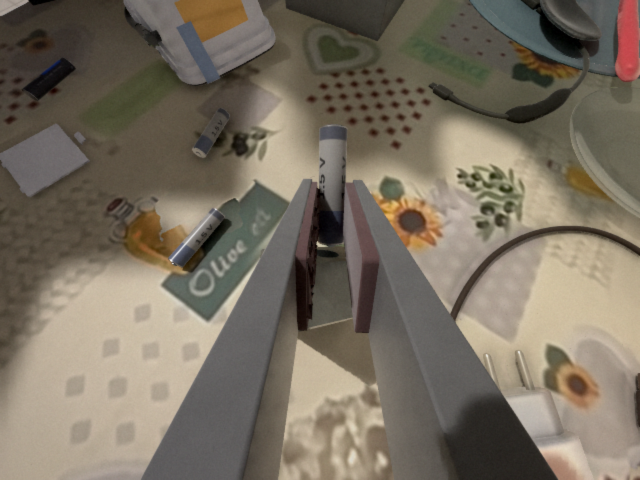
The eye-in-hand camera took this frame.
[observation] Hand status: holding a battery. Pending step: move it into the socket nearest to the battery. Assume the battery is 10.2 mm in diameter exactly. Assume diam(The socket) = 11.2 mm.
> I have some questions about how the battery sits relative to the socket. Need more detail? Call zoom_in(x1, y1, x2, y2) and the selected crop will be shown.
zoom_in(270, 160, 400, 290)
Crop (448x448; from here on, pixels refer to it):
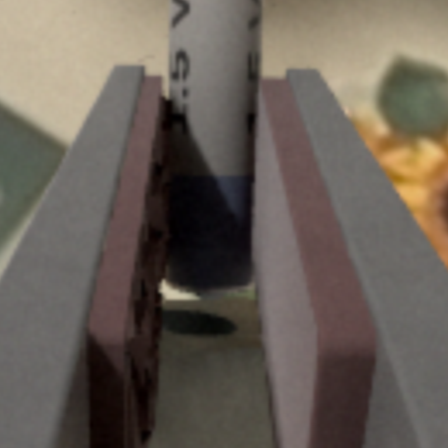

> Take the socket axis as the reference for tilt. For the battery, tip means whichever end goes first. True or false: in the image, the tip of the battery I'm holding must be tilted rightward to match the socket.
False

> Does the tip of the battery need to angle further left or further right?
Further left

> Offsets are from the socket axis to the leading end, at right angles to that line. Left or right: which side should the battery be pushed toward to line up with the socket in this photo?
left

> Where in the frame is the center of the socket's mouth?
(189, 322)

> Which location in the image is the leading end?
(209, 296)

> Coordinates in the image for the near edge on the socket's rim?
(187, 335)

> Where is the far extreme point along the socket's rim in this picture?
(190, 310)

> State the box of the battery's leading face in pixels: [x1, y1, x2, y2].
[165, 287, 253, 306]

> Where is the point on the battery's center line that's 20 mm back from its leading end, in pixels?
(213, 120)

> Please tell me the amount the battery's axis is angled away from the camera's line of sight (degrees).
78

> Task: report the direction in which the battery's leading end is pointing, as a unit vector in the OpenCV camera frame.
[-0.01, 0.98, 0.19]

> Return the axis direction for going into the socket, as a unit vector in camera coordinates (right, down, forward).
[-0.11, 0.97, 0.21]

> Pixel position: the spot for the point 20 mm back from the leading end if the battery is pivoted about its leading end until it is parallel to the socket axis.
(230, 121)

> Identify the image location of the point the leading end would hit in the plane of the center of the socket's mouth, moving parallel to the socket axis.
(206, 324)
